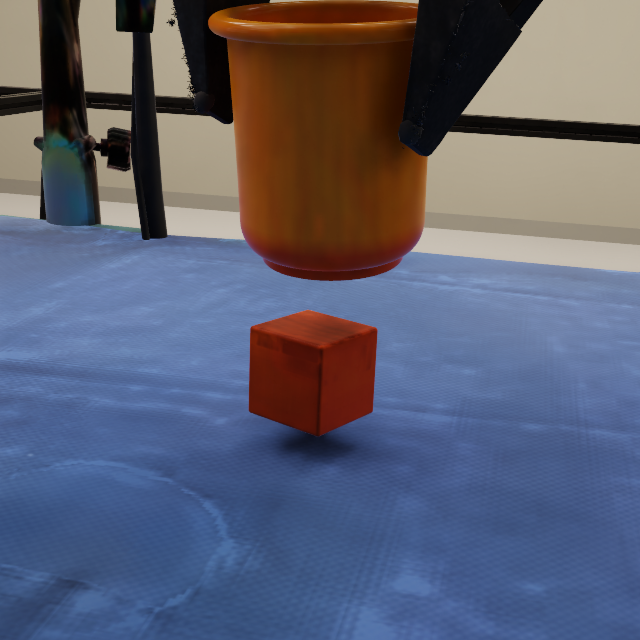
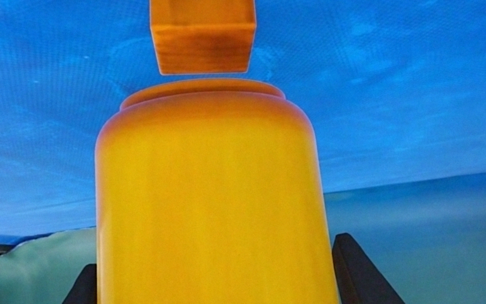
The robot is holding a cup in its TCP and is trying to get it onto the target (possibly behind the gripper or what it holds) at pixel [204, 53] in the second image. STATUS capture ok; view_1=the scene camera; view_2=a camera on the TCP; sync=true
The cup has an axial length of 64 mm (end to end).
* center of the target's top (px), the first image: (314, 326)
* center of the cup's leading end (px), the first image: (332, 256)
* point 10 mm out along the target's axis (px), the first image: (315, 290)
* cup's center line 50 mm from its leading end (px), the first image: (331, 68)
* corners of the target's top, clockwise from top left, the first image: (247, 325), (307, 308), (380, 327), (322, 347)
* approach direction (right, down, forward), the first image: [-0.04, 0.96, 0.28]
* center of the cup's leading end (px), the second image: (204, 105)
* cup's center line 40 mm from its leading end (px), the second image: (218, 280)
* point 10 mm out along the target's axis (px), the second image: (206, 88)
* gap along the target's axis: 18.0 mm
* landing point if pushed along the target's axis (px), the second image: (200, 37)
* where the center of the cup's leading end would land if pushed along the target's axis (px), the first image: (329, 320)
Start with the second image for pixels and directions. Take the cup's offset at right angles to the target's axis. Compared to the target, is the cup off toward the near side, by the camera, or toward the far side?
Toward the near side, 7.8 mm.
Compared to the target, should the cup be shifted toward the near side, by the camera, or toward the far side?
Toward the far side, 7.8 mm.
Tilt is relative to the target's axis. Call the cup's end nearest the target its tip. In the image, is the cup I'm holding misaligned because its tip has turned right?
No
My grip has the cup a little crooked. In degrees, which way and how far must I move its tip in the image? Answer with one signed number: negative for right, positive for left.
-1.5°
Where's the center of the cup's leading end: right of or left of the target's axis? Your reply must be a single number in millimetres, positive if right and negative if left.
-0.8
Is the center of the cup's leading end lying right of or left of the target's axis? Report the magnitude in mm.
left, 0.8 mm
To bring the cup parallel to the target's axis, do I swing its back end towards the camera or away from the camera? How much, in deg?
towards, 7.0°
